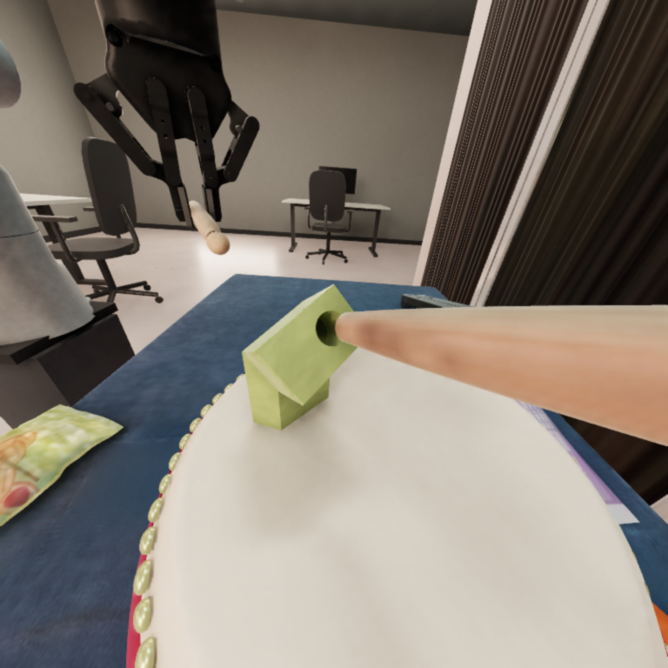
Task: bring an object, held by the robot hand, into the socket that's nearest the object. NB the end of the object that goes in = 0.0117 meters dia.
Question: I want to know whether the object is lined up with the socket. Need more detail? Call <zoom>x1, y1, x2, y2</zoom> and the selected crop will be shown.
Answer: <zoom>270, 210, 470, 410</zoom>
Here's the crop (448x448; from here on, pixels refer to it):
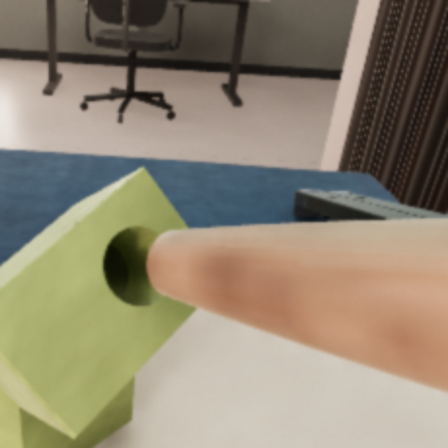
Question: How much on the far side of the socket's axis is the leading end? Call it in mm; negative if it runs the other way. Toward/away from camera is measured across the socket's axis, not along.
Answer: -0.1
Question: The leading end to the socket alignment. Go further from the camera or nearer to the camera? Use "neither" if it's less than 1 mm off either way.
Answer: neither
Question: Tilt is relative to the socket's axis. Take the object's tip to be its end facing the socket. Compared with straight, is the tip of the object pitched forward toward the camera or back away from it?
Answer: The tip is pitched forward toward the camera.
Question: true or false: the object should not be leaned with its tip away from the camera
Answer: false
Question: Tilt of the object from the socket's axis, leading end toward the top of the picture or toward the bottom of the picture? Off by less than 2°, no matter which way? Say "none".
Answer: Up
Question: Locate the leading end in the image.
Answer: (167, 262)
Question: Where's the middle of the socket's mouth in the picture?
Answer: (140, 266)
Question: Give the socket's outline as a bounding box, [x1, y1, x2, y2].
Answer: [103, 226, 174, 306]
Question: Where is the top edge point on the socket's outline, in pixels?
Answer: (132, 226)
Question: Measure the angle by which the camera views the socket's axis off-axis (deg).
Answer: 27°
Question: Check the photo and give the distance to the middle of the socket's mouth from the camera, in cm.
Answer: 8.4 cm
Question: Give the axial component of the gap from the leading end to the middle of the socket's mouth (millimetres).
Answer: 8.8 mm
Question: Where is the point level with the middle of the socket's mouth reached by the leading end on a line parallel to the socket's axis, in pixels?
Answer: (140, 267)
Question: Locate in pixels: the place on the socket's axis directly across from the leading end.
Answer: (167, 260)
